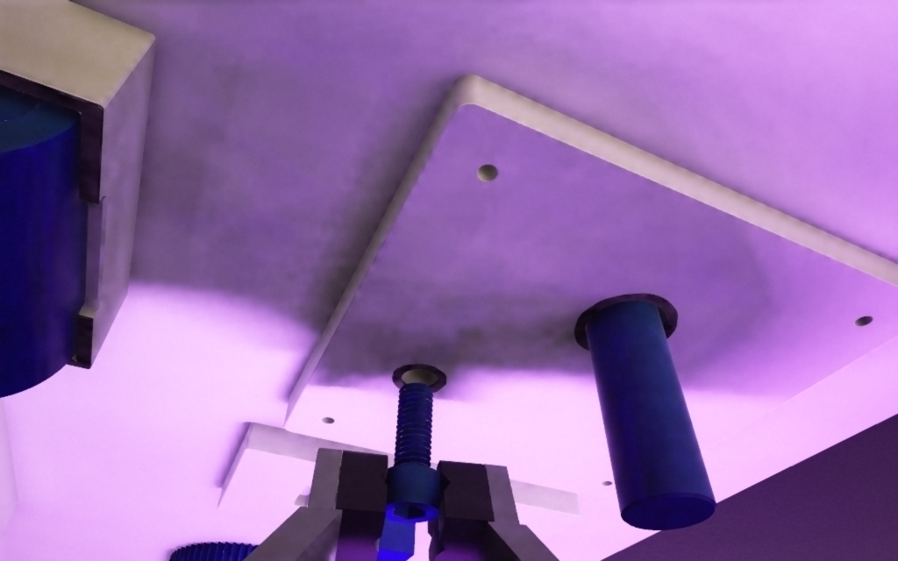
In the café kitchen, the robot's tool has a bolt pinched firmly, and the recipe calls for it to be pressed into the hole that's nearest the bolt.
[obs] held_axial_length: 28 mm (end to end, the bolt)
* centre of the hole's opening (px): [419, 379]
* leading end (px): [416, 391]
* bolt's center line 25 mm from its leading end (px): [410, 498]
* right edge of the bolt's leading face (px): [433, 392]
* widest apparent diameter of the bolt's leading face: 34 px
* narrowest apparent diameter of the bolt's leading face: 17 px
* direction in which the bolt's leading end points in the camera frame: [0.01, -0.76, 0.65]
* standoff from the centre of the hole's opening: 4.3 mm
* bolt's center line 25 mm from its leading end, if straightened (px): [411, 496]
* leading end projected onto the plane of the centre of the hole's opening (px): [417, 375]
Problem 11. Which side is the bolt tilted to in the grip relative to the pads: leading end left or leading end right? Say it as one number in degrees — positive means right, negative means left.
0.0
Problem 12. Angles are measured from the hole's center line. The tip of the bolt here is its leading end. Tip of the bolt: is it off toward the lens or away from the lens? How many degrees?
Toward the lens, 2.4°
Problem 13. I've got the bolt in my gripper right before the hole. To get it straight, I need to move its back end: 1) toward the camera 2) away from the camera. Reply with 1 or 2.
1
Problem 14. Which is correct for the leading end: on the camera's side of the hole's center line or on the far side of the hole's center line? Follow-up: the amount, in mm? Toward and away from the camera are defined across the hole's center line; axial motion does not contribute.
camera's side, 1.5 mm
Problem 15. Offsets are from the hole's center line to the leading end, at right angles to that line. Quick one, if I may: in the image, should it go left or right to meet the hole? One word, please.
right
